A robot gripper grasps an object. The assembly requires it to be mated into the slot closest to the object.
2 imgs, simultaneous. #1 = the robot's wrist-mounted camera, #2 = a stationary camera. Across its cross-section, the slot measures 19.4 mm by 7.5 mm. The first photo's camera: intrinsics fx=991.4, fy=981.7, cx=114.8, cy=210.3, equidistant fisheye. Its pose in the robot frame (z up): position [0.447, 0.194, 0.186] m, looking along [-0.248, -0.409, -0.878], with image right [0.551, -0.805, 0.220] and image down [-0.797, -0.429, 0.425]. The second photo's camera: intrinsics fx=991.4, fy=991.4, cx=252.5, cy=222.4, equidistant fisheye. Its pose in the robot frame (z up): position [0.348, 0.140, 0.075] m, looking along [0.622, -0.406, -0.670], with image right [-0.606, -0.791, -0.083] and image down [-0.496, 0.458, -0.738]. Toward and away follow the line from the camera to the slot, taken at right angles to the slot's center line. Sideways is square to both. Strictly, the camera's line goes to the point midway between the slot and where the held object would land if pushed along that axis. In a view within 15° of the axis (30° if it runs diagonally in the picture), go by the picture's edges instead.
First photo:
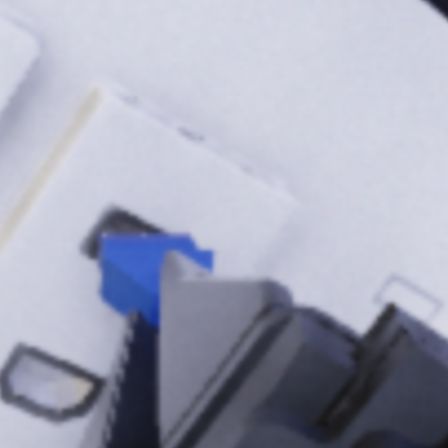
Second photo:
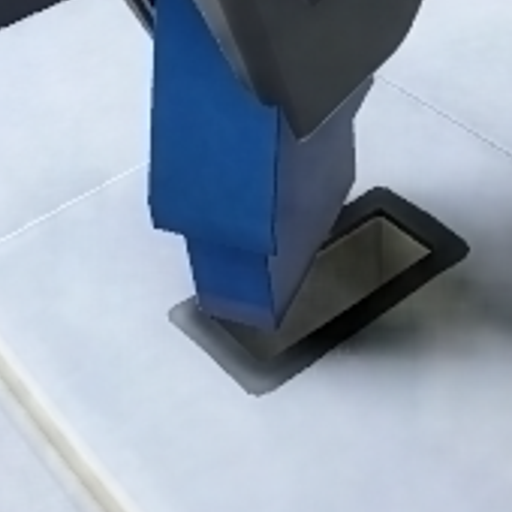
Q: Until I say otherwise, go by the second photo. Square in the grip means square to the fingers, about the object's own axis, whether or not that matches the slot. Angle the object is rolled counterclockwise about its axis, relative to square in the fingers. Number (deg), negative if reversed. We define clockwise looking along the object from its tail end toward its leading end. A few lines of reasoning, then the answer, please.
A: Across its leading end, its midline runs from (246, 233) to (319, 249)
Square in the fingers, that would run from (257, 222) to (309, 261)
So it's rolled about 27° counterclockwise
Answer: 27
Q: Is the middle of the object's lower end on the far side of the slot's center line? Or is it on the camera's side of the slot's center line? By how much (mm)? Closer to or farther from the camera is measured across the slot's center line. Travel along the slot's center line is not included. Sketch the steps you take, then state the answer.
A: The second photo: leading end at (282, 241), slot at (325, 280)
The first photo: leading end at (143, 249), slot at (142, 251)
Let g be the gap along the axis, d the offset away from the second photo's camera, and s the offset to the right in the second photo
s ≈ -3.3 mm
In the second photo it looks 3.3 mm out along the axis: 0.7 g + 0.72 d + 0.02 s = 3.3
In the first photo it looks 0.5 mm across the axis (right is positive): 0.99 d - 0.11 s = 0.5
Solving: g = 4.7 mm, d = 0.1 mm
Answer: 0.1 mm to the far side
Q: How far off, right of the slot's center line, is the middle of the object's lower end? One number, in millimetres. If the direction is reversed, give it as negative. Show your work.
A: Leading end at (282, 241), slot at (325, 280)
Gap along the axis ≈ 4.7 mm
Pushed straight in, it lands at (286, 281)
Its miss has a component of 38.8 px left
Scale that way ≈ 11.88 px/mm
Offset = 38.8 / 11.88 = 3.3 mm
Answer: -3.3
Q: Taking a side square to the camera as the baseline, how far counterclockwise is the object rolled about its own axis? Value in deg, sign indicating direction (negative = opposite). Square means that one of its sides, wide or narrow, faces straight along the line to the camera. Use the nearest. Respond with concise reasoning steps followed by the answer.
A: Across its leading end, its midline runs from (246, 233) to (319, 249)
Square to the camera, that would run from (243, 245) to (322, 237)
So it's rolled about 26° clockwise
Answer: -26
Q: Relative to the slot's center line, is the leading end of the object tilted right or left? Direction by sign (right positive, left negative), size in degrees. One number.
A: 1
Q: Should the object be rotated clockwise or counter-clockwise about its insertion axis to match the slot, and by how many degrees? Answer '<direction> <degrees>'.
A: clockwise 29
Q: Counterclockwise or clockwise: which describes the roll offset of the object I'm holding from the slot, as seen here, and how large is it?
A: Counterclockwise, 29°.
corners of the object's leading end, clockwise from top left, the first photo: (99, 235), (190, 233), (186, 262), (96, 264)
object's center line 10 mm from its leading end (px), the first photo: (156, 272)
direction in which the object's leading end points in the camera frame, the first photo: [-0.21, -0.41, 0.89]
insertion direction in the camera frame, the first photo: [-0.22, -0.42, 0.88]
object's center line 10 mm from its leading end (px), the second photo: (271, 144)
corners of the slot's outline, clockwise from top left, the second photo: (205, 312), (379, 206), (438, 248), (261, 365)
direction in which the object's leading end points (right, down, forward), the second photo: [0.10, 0.73, 0.67]
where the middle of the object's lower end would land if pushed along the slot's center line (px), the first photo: (137, 238)
